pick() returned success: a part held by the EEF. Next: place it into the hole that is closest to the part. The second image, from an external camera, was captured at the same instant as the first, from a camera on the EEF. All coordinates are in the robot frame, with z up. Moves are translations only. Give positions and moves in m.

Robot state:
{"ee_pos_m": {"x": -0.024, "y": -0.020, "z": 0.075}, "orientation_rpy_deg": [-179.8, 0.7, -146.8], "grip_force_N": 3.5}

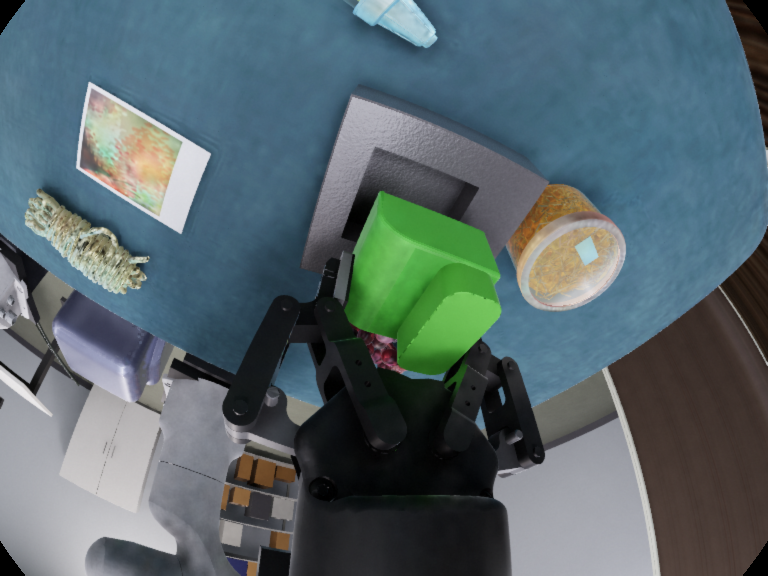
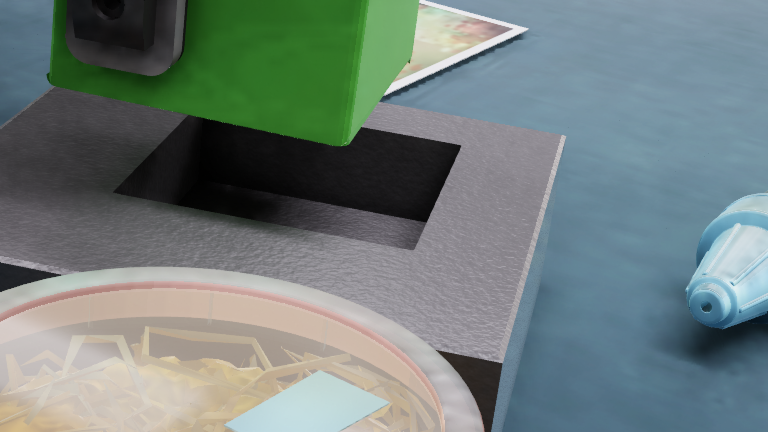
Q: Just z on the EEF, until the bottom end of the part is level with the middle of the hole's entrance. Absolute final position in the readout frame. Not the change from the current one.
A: {"x": -0.024, "y": -0.020, "z": 0.053}

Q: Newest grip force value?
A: 3.5 N
